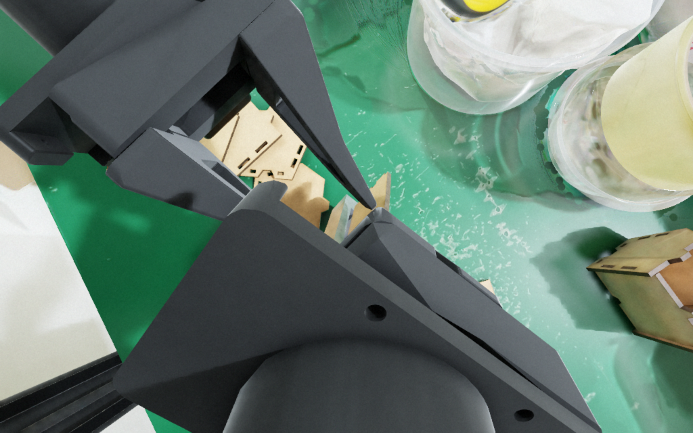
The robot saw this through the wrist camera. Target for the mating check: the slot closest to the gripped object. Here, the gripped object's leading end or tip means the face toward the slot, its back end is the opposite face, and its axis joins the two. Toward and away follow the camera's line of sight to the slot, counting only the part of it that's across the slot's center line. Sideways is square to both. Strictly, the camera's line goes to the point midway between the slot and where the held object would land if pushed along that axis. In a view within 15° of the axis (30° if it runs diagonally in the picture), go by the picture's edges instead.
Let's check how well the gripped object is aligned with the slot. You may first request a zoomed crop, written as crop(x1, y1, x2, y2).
crop(280, 170, 430, 320)
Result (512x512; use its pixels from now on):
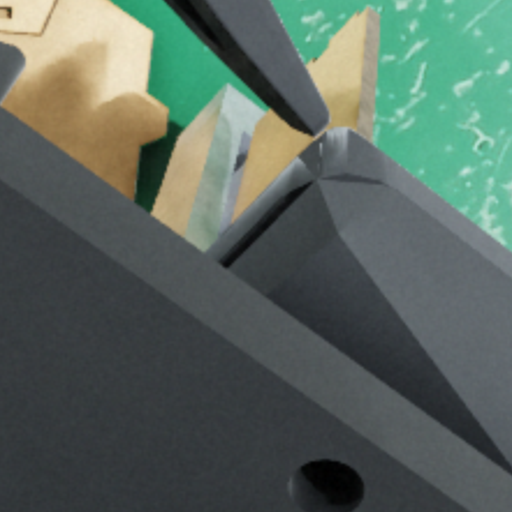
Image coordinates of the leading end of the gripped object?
(243, 206)
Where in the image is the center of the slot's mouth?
(235, 215)
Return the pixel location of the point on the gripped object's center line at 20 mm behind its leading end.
(321, 127)
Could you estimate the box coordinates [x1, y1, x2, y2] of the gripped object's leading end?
[211, 123, 267, 311]
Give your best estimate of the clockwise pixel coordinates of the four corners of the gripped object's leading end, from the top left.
(255, 123), (267, 133), (227, 311), (211, 300)
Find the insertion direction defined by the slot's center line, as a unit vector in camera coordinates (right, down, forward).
[-0.62, 0.66, 0.42]
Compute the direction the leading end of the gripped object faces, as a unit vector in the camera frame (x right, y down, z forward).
[-0.61, 0.64, 0.48]
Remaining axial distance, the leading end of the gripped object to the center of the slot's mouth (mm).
5.6 mm
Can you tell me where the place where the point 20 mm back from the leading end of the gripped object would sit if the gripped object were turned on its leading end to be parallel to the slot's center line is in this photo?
(322, 124)
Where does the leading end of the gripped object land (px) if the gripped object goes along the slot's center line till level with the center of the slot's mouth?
(222, 228)
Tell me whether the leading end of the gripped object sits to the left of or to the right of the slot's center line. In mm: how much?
0.0 mm
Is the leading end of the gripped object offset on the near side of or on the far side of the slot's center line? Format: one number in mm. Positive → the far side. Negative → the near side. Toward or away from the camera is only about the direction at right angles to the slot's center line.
-6.9
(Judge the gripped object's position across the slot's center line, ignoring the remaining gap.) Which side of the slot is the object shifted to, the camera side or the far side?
The camera side, 6.9 mm.
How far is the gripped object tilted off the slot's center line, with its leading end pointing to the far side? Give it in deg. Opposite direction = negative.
3.3
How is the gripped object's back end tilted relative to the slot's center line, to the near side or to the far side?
Near side
